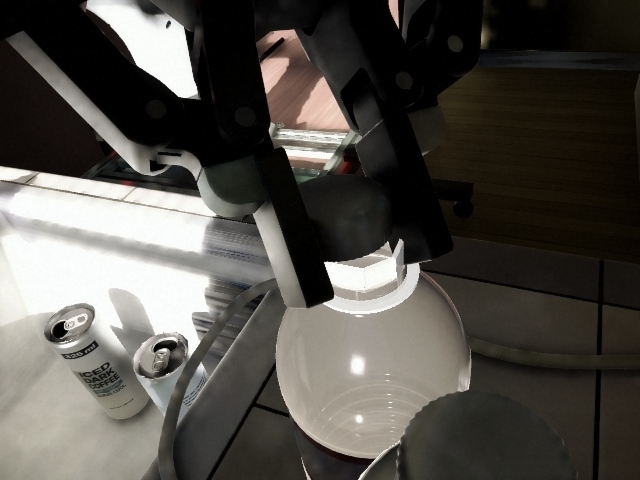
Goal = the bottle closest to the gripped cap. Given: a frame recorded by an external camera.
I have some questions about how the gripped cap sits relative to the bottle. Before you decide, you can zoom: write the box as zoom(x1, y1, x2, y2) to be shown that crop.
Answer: zoom(250, 130, 460, 340)
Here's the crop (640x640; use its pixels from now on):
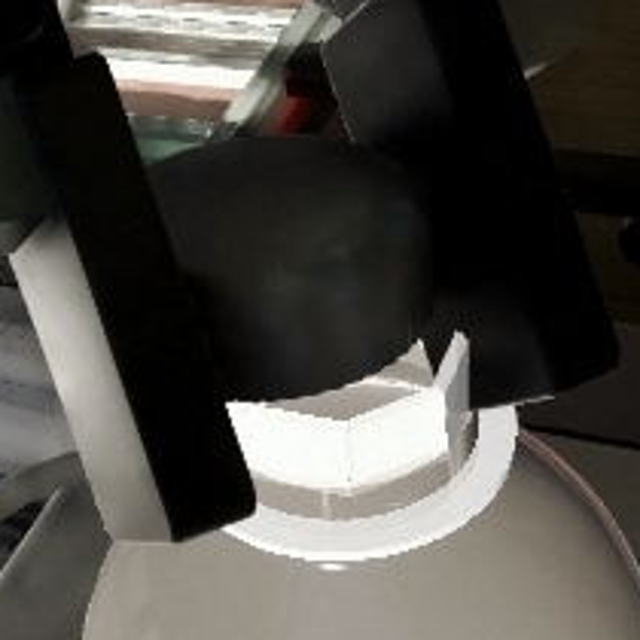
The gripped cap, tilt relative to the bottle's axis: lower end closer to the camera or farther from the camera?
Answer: closer
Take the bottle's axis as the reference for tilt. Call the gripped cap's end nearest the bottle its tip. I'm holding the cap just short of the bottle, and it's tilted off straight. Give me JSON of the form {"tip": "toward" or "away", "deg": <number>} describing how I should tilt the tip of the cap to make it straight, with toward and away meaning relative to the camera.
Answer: {"tip": "away", "deg": 7.0}
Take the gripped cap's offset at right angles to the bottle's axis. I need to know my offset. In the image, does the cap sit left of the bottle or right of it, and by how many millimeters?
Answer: Left of it, 5.8 mm
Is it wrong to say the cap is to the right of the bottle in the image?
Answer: Yes
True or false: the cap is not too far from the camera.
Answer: False
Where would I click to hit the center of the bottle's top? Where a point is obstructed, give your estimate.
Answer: [336, 338]
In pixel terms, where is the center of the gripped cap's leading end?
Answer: [268, 311]
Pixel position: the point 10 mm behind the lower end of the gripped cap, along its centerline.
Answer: [258, 213]
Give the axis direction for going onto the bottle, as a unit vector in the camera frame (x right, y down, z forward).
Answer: [0.13, 0.77, 0.62]
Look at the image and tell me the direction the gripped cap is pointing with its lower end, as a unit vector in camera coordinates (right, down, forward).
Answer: [0.10, 0.85, 0.52]
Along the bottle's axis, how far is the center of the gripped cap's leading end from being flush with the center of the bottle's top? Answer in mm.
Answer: 2.0 mm
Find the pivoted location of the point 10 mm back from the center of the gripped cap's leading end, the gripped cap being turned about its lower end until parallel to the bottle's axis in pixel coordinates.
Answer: [255, 221]
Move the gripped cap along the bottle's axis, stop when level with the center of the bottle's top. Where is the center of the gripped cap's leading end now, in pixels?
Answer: [270, 329]
